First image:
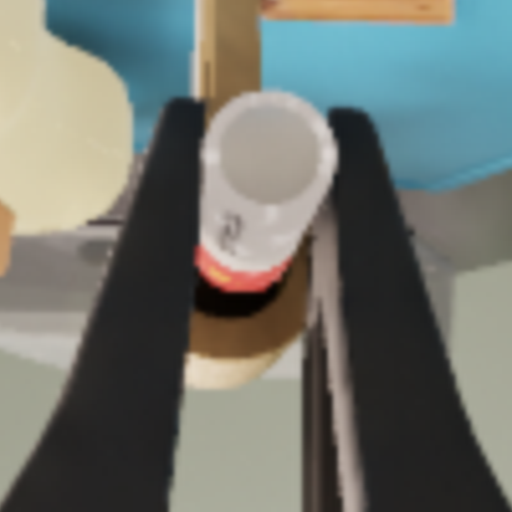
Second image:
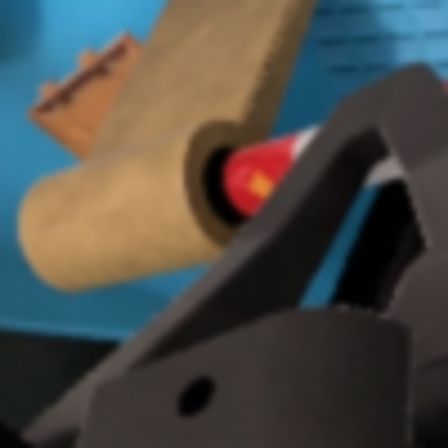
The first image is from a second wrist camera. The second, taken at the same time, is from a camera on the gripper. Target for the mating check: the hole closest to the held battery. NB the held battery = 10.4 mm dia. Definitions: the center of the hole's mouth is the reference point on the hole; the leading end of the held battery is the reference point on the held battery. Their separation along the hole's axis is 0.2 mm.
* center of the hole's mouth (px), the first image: [229, 255]
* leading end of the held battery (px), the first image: [242, 244]
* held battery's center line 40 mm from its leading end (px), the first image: [266, 164]
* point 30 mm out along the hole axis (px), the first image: [246, 204]
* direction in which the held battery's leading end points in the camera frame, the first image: [-0.08, 0.27, 0.96]
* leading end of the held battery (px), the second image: [240, 185]
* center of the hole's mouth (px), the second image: [232, 186]
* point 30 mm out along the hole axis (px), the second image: [385, 143]
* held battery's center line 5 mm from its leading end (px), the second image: [264, 178]
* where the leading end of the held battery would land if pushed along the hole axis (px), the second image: [239, 185]
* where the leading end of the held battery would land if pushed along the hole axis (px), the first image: [241, 244]
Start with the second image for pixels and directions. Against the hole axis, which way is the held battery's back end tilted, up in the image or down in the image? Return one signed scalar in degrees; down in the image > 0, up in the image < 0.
-0.4
